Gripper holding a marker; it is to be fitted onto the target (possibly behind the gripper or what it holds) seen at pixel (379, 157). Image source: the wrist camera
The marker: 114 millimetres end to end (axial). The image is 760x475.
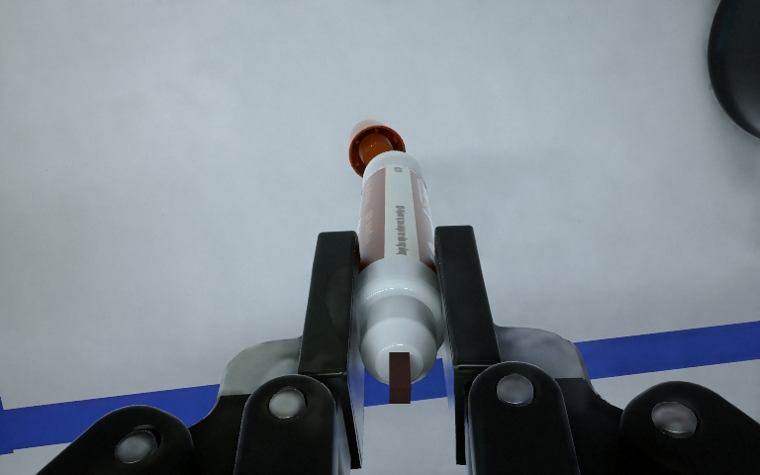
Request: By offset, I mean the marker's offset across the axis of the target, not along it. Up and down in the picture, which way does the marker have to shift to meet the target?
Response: Up

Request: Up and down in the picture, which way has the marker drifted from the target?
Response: Down

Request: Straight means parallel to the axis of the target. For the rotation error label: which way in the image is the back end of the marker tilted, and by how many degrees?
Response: Left, 7°

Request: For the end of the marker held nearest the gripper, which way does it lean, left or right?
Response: left

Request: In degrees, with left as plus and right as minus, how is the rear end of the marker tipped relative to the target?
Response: +7°

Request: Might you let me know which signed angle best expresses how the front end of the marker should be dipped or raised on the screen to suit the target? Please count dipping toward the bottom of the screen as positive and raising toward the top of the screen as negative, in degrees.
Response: +2°

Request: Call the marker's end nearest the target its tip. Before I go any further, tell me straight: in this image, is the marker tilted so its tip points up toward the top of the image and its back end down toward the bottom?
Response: Yes

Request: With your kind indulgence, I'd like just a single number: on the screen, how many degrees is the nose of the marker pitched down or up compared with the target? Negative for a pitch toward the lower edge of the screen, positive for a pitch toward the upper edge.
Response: +2°

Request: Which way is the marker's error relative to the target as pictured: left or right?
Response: Right
